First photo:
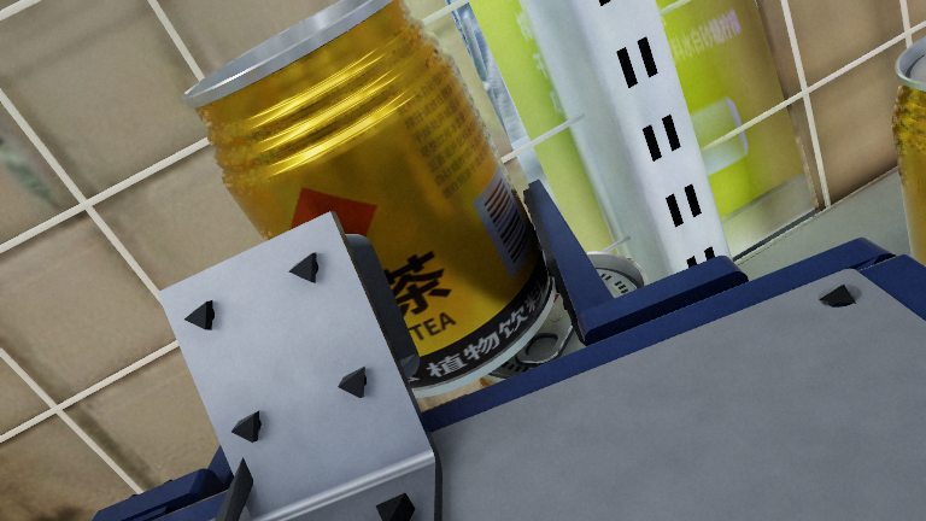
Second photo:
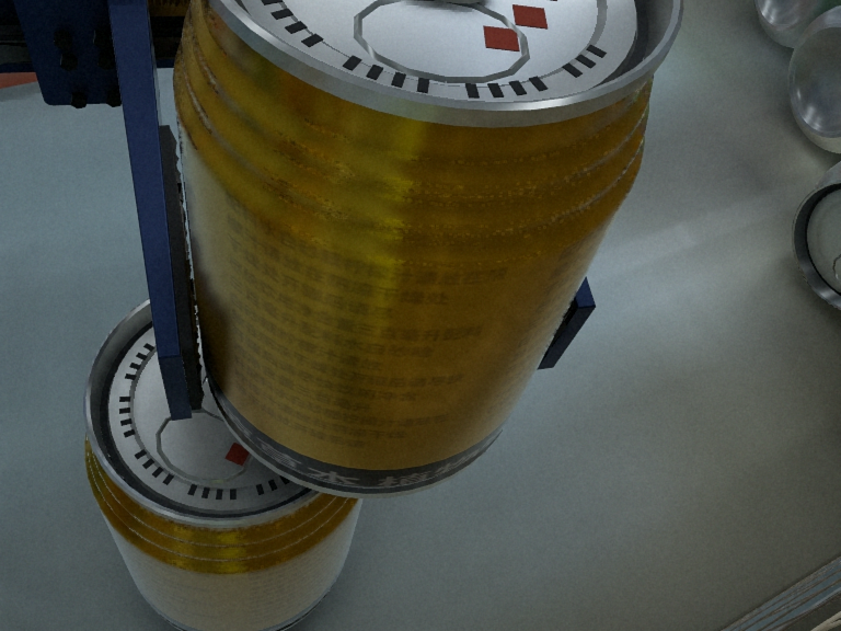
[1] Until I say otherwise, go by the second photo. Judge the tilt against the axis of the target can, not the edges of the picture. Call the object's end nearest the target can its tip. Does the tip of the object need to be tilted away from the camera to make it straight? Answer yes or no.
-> yes
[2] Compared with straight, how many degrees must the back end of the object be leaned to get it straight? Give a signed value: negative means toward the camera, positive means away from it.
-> -2°
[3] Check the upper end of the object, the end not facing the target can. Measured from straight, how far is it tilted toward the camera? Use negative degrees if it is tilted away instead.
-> -2°
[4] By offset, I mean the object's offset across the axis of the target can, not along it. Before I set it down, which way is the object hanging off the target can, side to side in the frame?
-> Right
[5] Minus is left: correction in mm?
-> -27.1 mm
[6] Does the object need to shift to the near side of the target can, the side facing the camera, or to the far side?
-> near
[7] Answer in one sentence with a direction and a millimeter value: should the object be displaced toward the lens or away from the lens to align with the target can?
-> It should be displaced 5.0 mm toward the lens.
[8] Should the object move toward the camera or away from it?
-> toward
